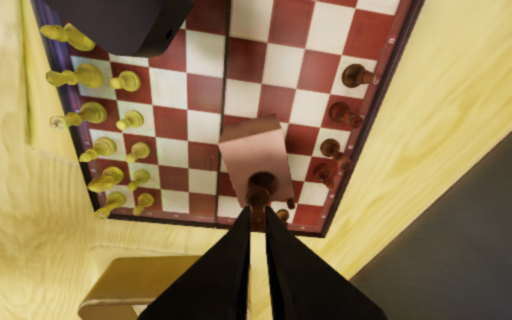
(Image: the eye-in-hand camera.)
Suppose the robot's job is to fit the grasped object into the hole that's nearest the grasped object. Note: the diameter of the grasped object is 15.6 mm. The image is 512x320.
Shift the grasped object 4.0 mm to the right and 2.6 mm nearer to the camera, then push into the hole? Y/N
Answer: Yes. It's already straight, so go ahead.
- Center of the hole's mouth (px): (262, 184)
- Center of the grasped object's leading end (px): (257, 196)
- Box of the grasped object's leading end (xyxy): [245, 185, 269, 205]
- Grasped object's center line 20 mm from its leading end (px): (257, 217)
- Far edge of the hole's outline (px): (263, 197)
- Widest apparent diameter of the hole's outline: 31 px
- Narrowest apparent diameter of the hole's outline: 25 px
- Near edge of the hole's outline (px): (262, 171)
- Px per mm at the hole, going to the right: 1.5
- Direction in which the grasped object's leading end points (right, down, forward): [-0.01, -0.43, 0.90]
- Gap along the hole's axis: 8.4 mm
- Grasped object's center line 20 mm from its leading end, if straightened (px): (258, 218)
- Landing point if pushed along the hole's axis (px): (257, 188)
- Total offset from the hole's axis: 4.8 mm
